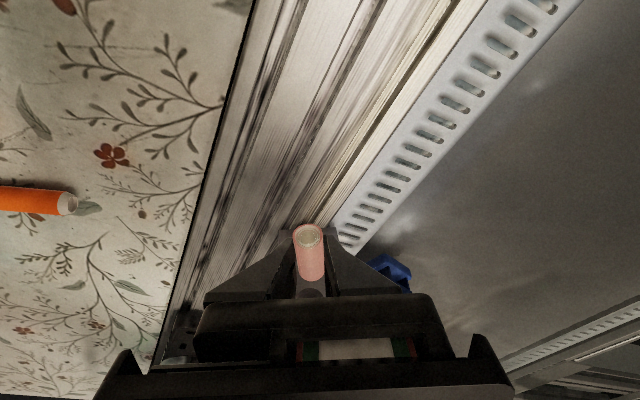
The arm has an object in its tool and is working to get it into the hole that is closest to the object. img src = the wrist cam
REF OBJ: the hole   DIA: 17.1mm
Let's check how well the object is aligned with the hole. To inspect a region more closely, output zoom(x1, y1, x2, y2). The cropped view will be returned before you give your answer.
zoom(250, 170, 400, 320)
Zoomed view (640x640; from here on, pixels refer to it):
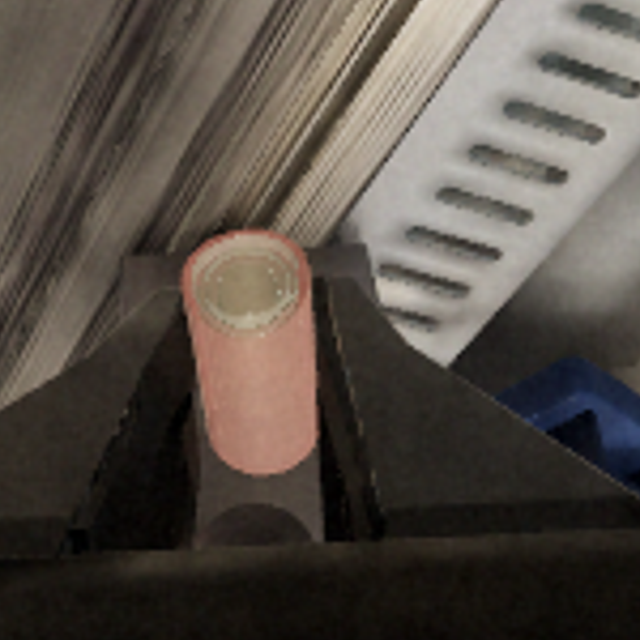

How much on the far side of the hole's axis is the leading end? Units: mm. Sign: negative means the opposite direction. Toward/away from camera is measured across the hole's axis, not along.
+7.0

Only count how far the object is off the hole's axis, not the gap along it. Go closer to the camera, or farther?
Closer.

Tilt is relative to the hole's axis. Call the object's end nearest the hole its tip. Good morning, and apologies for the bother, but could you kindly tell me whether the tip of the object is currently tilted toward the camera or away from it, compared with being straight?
Away

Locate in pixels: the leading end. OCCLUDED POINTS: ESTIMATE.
(263, 423)

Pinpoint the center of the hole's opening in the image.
(257, 557)

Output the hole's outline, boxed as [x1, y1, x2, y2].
[197, 503, 317, 614]

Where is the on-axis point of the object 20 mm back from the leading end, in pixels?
(254, 346)

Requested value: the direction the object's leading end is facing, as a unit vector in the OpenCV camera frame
[0.04, 0.63, 0.78]

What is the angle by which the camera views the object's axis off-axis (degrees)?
27

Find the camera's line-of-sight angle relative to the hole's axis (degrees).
28

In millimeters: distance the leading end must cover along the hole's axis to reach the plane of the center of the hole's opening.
22.9 mm

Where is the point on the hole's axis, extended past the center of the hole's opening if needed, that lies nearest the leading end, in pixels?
(269, 470)

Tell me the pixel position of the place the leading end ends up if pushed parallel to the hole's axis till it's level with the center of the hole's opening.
(252, 511)
